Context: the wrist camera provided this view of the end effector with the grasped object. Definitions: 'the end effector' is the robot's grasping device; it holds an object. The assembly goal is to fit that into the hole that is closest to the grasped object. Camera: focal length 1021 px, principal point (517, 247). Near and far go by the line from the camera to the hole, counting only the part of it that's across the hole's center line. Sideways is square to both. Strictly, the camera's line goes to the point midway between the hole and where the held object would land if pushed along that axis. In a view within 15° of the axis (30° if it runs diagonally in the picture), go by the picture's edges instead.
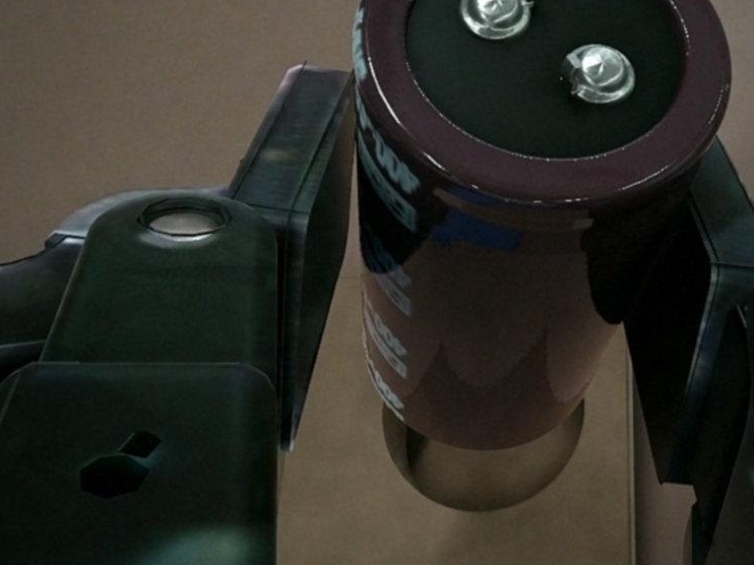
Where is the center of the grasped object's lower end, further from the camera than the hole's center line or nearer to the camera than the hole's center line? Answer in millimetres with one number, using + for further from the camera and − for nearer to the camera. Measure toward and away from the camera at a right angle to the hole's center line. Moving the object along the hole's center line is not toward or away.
-4.0

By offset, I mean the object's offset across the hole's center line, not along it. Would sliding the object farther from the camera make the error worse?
No

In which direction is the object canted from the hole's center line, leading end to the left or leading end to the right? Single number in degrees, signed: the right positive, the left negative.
-14

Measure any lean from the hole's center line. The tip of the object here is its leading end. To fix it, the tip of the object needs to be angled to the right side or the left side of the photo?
It needs to be angled to the right side.

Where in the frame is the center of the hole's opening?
(482, 407)

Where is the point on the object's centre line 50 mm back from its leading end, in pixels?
(530, 114)

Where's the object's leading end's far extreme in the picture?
(432, 245)

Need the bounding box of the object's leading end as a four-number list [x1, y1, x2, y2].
[364, 238, 595, 453]

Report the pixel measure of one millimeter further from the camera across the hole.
5.9

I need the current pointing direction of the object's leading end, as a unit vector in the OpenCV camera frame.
[-0.12, 0.47, 0.87]

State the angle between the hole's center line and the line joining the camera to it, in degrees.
19°

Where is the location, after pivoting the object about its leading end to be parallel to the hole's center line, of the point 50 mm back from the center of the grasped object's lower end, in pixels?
(386, 141)

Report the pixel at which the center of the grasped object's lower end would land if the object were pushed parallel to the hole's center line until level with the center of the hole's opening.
(517, 416)

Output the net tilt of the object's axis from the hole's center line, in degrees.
15°
